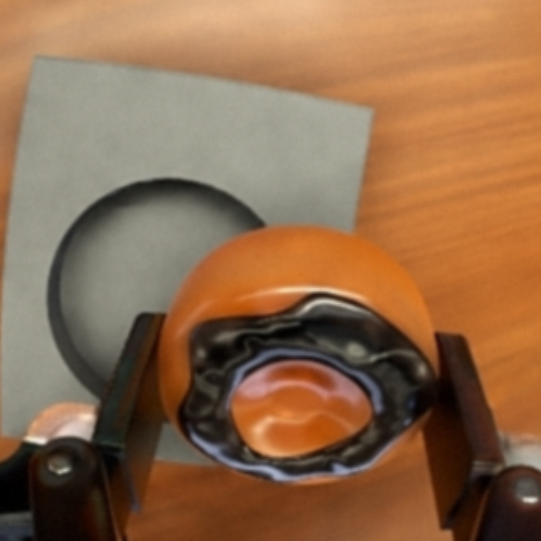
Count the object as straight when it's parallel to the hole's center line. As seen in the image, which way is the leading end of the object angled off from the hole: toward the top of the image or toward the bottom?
top

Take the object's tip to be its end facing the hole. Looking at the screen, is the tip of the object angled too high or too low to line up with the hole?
Too high

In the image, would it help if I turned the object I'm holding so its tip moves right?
No

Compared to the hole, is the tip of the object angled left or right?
Right.

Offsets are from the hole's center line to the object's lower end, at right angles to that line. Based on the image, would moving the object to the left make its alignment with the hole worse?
No

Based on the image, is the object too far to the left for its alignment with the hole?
No

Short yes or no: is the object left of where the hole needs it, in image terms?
No

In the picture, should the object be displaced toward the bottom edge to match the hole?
No
